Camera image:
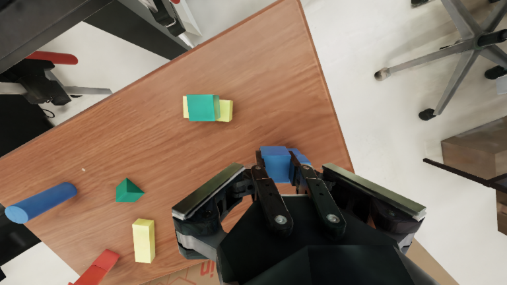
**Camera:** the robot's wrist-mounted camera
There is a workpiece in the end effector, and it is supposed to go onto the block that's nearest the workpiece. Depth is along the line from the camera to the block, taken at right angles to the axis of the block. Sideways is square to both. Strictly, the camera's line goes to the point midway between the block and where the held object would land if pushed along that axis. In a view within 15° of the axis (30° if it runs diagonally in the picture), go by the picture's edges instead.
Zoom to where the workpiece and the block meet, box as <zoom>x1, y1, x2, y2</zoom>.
<zoom>210, 100, 340, 230</zoom>
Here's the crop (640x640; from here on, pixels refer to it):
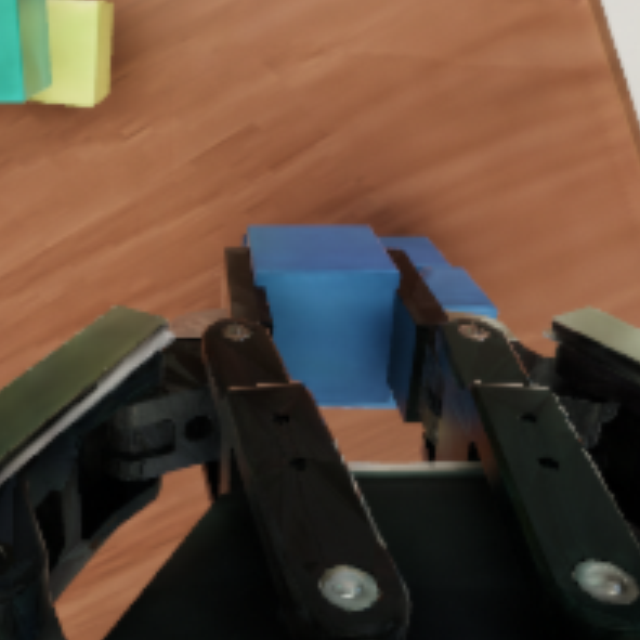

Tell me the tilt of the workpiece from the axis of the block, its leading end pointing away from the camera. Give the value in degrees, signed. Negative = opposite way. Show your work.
If it were straight, the workpiece would be seen about 23° from end-on
It's seen about 25° from end-on
Its back end leans 25 - 23 = 2° further from the camera, so its leading end points nearer to the camera
Answer: -2

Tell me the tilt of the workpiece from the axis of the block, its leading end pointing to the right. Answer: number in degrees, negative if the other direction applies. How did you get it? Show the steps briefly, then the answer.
Leading end at (305,283)
20 mm back along its center line: (318,320)
If it were straight, that would be at (315,318)
The difference has a component of 2.1 px to the right
At about 4.68 px/mm, that's 2.1 / 4.68 = 0.4 mm
Its back end leans asin(0.4 / 20) = 1° that way, so its leading end points to the left
Answer: -1

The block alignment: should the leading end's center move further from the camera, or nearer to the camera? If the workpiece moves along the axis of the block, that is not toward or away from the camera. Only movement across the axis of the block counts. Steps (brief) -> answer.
Leading end at (305,283), block at (373,358)
Gap along the axis ≈ 4.8 mm
Pushed straight on, it lands at (303,276)
Its miss has a component of 100.4 px nearer to the camera
Scale that way ≈ 3.67 px/mm
Offset = 100.4 / 3.67 = 27.4 mm
Answer: Further

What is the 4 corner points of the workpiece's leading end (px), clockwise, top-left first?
(246,224), (369,224), (361,339), (244,339)

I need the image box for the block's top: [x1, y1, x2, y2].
[252, 303, 500, 412]

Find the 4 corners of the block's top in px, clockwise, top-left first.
(255,303), (500,307), (486,412), (252,407)

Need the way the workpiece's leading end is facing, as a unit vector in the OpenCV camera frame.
[-0.03, -0.31, 0.95]
